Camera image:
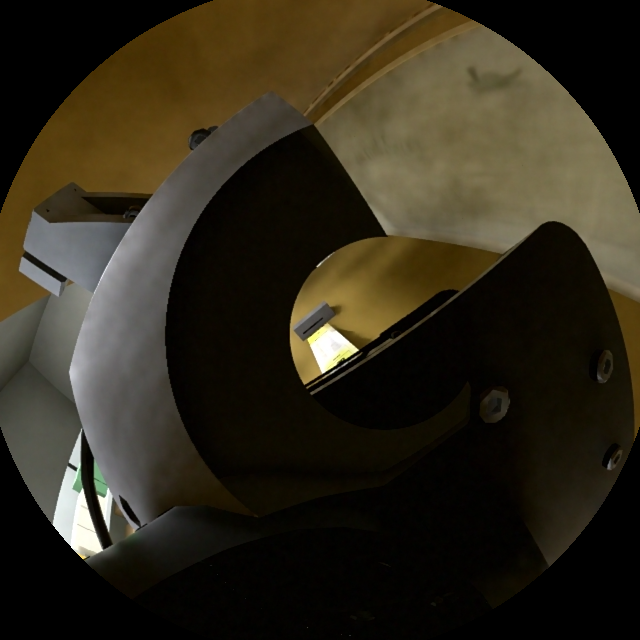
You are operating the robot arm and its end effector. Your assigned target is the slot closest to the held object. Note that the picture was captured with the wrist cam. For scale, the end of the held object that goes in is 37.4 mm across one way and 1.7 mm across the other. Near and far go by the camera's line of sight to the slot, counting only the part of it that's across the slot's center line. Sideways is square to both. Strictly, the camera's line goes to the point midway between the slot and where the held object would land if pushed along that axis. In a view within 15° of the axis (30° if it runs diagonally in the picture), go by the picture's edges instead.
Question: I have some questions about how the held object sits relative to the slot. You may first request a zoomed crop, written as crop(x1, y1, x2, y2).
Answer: crop(270, 290, 370, 390)
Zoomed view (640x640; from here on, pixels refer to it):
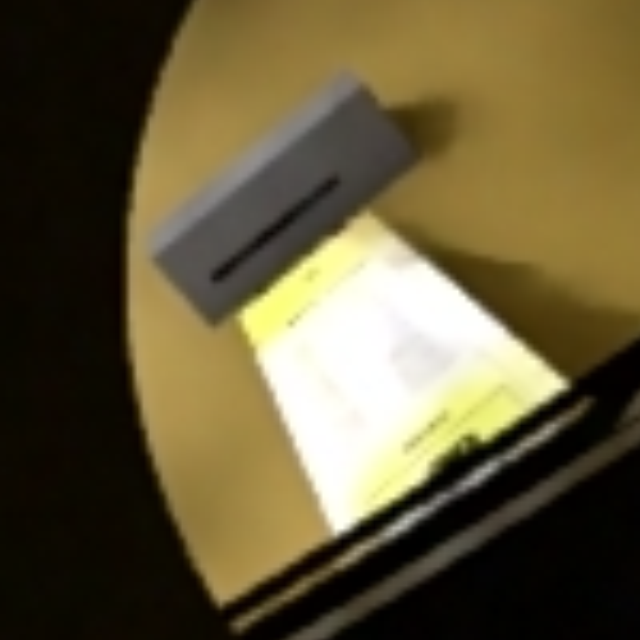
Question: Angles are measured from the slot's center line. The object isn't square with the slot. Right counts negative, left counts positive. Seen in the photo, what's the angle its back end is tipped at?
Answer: -3°
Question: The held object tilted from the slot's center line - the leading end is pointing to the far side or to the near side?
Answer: far side
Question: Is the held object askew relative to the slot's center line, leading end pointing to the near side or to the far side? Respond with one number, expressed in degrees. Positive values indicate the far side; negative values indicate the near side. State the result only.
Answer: +5
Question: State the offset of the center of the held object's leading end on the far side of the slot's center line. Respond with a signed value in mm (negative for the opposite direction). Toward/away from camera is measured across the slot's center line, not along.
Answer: +7
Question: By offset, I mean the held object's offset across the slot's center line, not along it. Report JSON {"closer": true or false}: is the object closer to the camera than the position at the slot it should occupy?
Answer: {"closer": false}
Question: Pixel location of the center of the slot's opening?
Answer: (275, 229)
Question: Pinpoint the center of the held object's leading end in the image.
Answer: (304, 265)
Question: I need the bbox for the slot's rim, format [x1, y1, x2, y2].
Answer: [208, 172, 343, 284]
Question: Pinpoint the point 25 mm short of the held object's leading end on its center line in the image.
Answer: (320, 287)
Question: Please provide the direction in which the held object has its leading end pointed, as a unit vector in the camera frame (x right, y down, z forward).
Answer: [-0.14, -0.14, 0.98]
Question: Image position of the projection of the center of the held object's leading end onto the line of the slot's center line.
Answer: (281, 243)
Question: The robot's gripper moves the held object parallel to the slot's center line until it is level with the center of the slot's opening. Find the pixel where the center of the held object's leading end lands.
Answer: (298, 250)
